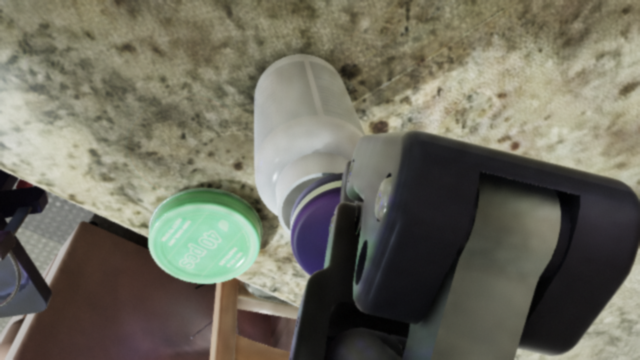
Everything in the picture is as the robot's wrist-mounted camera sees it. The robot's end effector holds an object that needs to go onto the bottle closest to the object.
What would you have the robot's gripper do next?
Tilt the object's tail end 8 degrees away from the camera, pivoting on its leading end. Move the object 7 mm left and 3 mm toward the camera. Then guide it straight on.

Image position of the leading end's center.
(344, 220)

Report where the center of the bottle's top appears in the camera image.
(322, 210)

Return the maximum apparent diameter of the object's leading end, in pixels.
108 px

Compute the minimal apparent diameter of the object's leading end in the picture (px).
91 px

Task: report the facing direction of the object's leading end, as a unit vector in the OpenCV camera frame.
[-0.06, -0.45, 0.89]

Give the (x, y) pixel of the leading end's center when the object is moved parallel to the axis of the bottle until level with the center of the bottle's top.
(342, 211)
